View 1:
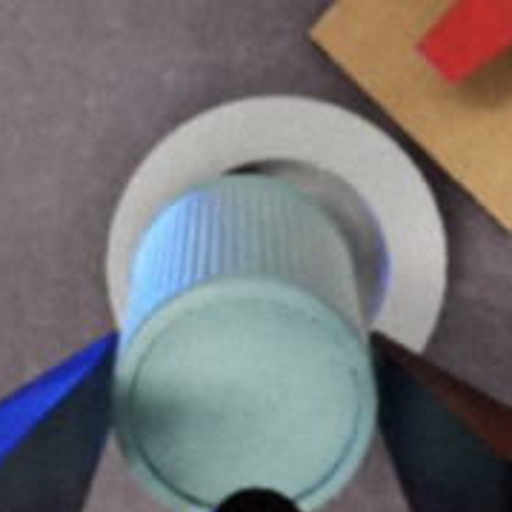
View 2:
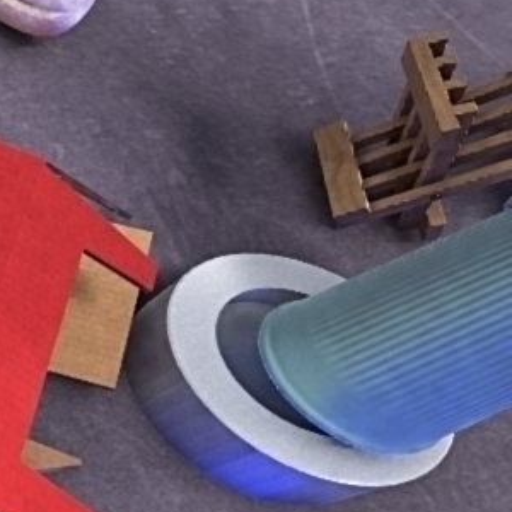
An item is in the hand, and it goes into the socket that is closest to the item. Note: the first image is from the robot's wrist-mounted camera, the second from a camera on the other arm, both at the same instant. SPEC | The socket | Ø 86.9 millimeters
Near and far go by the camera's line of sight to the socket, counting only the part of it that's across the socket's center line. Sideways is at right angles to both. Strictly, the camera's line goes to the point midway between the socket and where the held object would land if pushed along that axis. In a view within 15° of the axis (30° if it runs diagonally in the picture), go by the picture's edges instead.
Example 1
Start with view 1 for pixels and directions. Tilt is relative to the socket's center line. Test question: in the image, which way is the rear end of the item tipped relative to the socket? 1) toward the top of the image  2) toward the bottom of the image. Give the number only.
2
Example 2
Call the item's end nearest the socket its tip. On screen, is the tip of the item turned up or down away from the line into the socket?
up
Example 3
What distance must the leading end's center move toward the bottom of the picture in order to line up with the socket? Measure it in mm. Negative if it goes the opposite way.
-5
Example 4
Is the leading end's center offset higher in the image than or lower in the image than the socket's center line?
Lower
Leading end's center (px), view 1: [243, 286]
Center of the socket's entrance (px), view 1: [278, 270]
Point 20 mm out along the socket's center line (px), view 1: [282, 278]
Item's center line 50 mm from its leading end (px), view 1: [244, 325]
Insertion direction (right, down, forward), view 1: [-0.04, -0.11, 0.99]
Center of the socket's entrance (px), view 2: [307, 358]
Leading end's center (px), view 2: [346, 375]
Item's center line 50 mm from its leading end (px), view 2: [479, 315]
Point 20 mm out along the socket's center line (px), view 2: [349, 337]
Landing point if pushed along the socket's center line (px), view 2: [335, 380]
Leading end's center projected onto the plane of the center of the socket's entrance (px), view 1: [243, 283]
